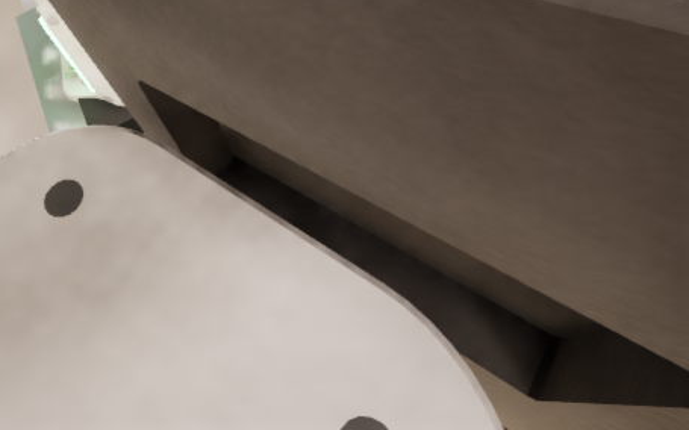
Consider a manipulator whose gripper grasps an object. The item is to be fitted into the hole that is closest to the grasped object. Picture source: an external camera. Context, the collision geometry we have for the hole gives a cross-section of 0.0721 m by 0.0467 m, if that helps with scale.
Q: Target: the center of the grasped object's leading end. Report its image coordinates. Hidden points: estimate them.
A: [267, 253]
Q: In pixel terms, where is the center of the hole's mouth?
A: [338, 242]
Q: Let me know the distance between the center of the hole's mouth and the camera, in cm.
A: 7.6 cm
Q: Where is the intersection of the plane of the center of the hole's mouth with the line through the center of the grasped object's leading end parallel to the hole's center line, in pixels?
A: [292, 215]
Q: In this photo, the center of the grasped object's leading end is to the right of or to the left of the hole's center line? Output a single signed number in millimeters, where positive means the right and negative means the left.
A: -8.5
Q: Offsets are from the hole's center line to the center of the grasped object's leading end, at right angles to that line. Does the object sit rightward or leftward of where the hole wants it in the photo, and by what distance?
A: Leftward, 8.5 mm
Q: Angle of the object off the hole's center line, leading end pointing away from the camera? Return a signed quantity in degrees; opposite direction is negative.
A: 5
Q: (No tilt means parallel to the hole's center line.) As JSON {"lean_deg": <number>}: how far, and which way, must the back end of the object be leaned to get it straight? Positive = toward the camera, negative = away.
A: {"lean_deg": -5}
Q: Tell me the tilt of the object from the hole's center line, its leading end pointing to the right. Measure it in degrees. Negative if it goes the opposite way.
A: 1
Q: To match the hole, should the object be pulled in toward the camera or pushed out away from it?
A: Pulled in
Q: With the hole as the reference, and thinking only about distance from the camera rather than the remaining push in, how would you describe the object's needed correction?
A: Closer to the camera
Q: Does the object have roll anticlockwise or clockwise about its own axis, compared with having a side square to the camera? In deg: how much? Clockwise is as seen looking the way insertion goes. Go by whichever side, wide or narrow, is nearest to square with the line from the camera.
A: 11° anticlockwise
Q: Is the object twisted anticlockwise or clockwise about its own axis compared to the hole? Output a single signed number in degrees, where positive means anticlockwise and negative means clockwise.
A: -3
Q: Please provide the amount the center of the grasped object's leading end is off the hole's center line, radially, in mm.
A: 8.7
